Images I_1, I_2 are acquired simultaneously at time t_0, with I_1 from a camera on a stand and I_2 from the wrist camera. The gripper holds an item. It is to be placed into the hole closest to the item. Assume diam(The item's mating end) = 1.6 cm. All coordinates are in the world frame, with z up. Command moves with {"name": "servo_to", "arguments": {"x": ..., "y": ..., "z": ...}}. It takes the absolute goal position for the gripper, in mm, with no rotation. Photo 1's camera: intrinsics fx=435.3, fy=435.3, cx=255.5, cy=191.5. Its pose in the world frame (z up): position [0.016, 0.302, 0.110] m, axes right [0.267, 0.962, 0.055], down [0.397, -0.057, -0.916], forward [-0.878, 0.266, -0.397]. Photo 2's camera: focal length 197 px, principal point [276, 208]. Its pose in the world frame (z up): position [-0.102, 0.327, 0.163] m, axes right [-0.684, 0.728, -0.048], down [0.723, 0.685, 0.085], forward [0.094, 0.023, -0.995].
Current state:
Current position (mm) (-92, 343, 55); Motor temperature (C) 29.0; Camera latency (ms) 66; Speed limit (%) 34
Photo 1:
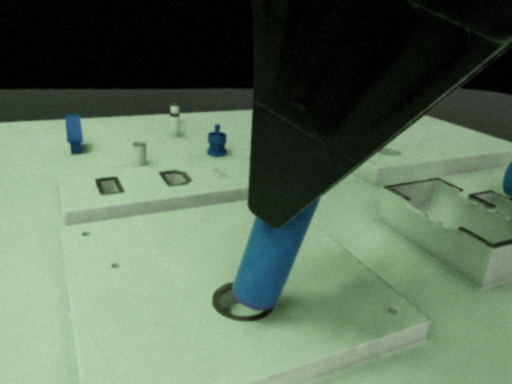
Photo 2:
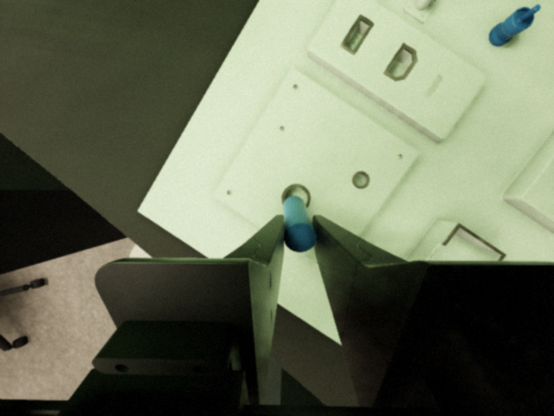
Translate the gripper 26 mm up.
{"name": "servo_to", "arguments": {"x": -92, "y": 343, "z": 81}}
